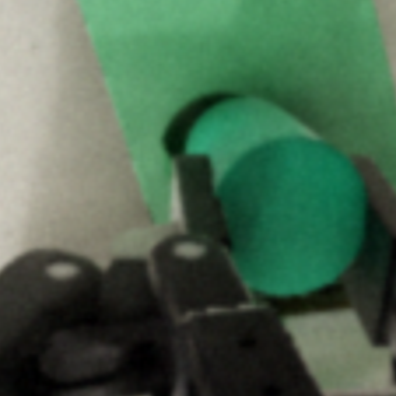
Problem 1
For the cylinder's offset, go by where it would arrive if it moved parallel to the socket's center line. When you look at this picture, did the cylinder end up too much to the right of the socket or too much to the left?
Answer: right
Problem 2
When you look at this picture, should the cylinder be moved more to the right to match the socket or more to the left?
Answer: left
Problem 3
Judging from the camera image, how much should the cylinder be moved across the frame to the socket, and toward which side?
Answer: 4.9 mm toward the left
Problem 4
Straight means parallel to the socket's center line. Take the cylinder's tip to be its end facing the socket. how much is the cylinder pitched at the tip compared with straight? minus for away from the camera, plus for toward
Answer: -6°
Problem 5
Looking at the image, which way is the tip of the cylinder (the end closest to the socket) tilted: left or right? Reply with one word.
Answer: left
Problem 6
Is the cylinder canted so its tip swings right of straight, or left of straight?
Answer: Left
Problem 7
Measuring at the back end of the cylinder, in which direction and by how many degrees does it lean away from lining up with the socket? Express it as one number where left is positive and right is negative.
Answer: -4°
